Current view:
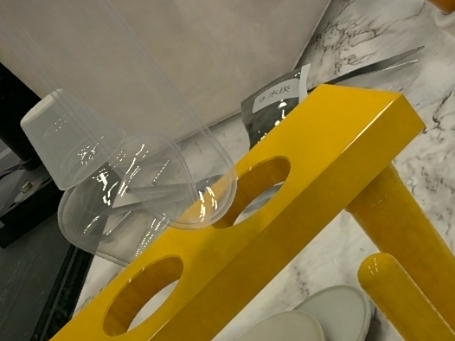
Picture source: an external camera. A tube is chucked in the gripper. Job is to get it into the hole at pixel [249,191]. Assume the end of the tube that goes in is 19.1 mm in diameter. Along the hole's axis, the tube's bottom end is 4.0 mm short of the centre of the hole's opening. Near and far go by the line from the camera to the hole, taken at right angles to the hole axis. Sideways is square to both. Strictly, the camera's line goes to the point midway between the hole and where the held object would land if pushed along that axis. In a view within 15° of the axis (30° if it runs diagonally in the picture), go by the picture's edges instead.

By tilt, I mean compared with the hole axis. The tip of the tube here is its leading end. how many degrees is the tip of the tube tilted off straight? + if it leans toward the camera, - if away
+8°

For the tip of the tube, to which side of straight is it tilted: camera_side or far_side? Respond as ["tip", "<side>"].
["tip", "camera_side"]

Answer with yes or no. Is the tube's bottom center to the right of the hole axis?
no

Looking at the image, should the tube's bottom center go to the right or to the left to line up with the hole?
right
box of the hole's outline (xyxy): [210, 157, 290, 227]
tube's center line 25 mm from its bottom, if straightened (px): (135, 127)
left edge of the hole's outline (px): (210, 224)
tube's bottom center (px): (218, 218)

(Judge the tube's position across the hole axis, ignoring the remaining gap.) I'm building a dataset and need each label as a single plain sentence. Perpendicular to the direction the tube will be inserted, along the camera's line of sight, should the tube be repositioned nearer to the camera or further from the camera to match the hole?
It should be repositioned further from the camera.

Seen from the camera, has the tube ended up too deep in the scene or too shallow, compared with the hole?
Too shallow
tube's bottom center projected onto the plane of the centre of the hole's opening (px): (230, 231)
